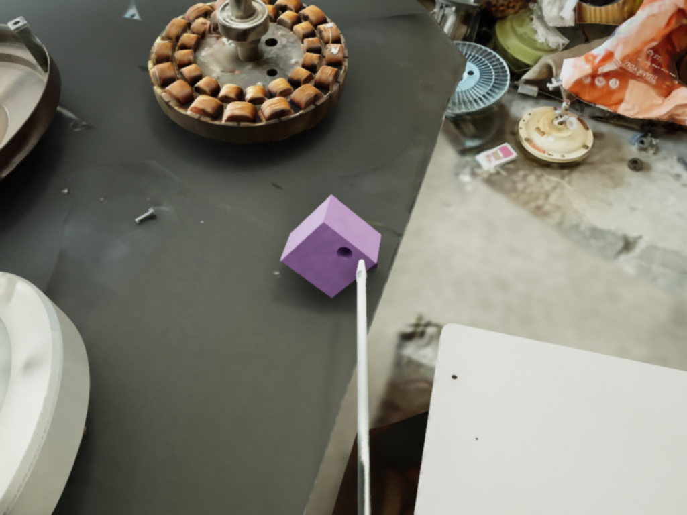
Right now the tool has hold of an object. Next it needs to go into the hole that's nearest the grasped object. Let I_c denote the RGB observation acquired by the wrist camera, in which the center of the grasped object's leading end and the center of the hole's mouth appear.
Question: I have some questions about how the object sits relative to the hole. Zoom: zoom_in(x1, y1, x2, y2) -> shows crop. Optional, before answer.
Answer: zoom_in(330, 210, 430, 310)
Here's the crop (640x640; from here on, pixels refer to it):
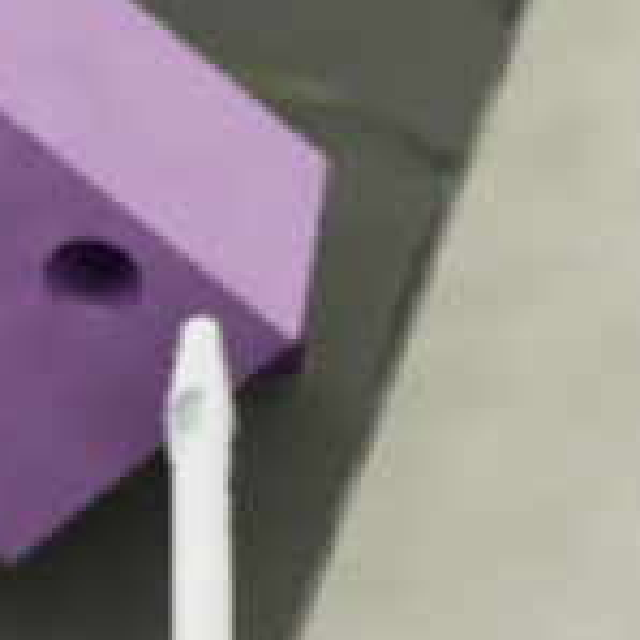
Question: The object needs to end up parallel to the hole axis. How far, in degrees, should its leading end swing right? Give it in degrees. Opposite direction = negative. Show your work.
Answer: Leading end at (201, 330)
30 mm back along its center line: (204, 570)
If it were straight, that would be at (153, 569)
The difference has a component of 49.6 px right
At about 12.89 px/mm, that's 49.6 / 12.89 = 3.8 mm
Its tail end leans asin(3.8 / 30) = 7° that way, so its leading end points left
=> 7
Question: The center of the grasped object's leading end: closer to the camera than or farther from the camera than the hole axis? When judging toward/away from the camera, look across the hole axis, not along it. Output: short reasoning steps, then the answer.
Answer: Leading end at (201, 330), hole at (92, 278)
Gap along the axis ≈ 8.8 mm
Pushed straight in, it lands at (213, 267)
Its miss has a component of 36.8 px closer to the camera
Scale that way ≈ 9.07 px/mm
Offset = 36.8 / 9.07 = 4.1 mm
=> closer
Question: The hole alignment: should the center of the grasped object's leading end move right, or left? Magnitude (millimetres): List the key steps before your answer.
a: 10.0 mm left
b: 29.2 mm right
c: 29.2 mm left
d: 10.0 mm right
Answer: Leading end at (201, 330), hole at (92, 278)
Gap along the axis ≈ 8.8 mm
Pushed straight in, it lands at (213, 267)
Its miss has a component of 115.7 px right
Scale that way ≈ 11.57 px/mm
Offset = 115.7 / 11.57 = 10.0 mm
=> a
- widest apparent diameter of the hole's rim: 100 px
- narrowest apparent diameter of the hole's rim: 77 px
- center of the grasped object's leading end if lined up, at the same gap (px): (77, 341)
